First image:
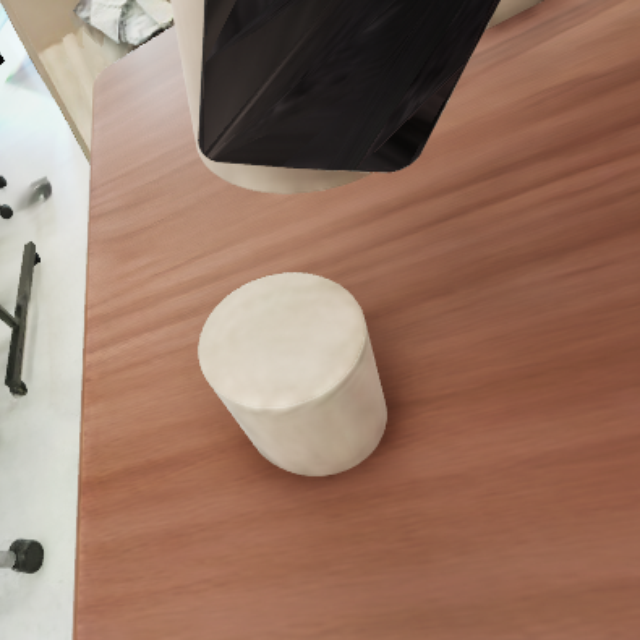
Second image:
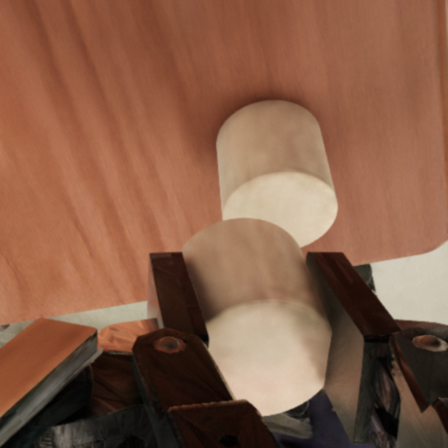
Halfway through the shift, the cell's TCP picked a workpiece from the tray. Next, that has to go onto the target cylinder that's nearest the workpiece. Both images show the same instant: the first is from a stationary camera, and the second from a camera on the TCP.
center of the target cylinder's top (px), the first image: (273, 333)
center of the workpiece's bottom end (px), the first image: (300, 122)
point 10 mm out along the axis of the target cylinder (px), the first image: (257, 298)
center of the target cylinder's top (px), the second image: (279, 214)
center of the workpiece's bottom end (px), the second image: (237, 272)
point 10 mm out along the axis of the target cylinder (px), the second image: (284, 243)
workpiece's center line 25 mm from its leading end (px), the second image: (259, 347)
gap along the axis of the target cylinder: 29.3 mm
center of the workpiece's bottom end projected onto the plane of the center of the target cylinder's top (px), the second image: (227, 183)
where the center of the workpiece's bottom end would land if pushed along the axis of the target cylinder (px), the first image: (336, 263)
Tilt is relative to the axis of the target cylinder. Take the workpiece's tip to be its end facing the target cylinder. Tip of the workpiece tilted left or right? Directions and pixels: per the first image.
Left
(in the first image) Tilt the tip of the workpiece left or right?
Right
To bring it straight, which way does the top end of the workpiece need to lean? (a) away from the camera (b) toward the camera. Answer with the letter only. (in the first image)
a
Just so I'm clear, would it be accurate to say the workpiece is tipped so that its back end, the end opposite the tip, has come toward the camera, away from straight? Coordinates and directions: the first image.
Yes
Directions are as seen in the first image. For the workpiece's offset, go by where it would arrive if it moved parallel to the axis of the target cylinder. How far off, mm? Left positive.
-13.6 mm
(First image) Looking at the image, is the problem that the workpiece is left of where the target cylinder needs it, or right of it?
It's right of it.
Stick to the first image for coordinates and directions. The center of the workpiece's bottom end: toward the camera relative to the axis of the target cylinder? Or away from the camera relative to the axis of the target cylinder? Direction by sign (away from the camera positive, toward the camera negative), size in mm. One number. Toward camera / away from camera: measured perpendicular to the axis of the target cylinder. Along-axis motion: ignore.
11.1
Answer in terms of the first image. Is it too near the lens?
No
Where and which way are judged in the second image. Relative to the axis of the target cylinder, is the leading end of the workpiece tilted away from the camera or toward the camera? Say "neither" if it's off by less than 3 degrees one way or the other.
away
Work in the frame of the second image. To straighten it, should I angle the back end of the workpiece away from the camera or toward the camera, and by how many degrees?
Away from the camera, 13 degrees
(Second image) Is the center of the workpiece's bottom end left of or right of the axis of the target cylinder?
left
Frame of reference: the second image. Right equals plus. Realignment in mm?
11.5 mm
